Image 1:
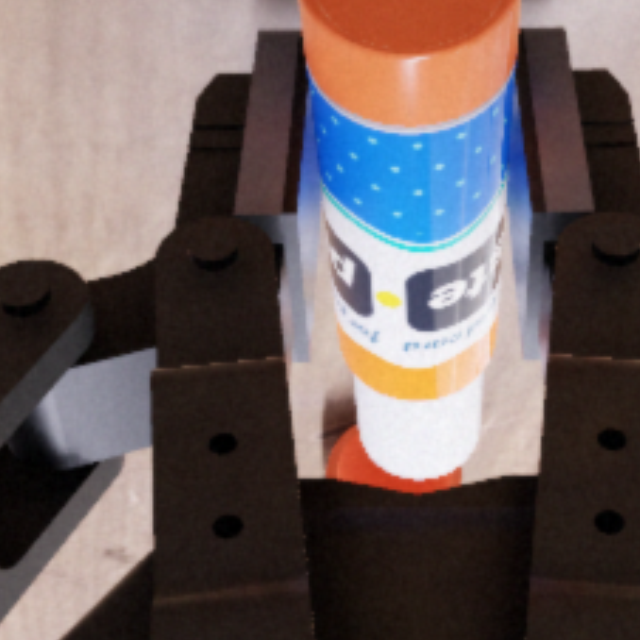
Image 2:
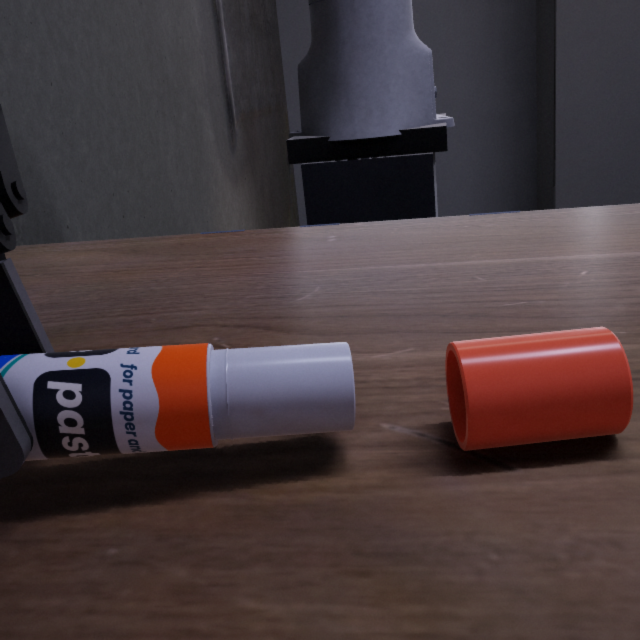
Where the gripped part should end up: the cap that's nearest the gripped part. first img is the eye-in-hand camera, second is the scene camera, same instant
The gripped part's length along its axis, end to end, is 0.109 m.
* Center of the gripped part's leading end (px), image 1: (419, 424)
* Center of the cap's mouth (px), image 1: (394, 471)
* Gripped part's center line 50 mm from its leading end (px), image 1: (415, 267)
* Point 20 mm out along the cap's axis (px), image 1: (398, 416)
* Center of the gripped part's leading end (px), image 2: (349, 385)
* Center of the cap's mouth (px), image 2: (455, 396)
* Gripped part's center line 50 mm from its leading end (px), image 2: (132, 400)
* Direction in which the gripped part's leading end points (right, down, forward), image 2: [1.00, -0.06, 0.07]
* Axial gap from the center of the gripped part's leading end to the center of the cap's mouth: 24.0 mm
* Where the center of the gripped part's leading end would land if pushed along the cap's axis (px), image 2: (452, 375)
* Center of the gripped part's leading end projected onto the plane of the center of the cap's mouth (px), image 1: (413, 490)
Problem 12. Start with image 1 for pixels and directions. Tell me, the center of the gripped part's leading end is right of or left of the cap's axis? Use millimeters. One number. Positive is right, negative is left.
+3.7
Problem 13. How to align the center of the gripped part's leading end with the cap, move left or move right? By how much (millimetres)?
Left, 3.7 mm
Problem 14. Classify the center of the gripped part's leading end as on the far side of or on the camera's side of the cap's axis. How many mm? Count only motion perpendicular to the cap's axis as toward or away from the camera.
Camera's side, 3.5 mm
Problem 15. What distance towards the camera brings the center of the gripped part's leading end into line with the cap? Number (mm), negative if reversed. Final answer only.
-3.5
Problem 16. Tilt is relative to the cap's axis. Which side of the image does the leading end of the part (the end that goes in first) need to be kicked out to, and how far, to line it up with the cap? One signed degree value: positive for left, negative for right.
3°
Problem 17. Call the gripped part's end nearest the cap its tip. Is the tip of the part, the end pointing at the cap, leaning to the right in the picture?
Yes
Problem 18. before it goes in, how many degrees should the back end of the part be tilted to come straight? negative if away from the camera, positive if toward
-4°
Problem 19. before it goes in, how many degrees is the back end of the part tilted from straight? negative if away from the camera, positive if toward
+4°
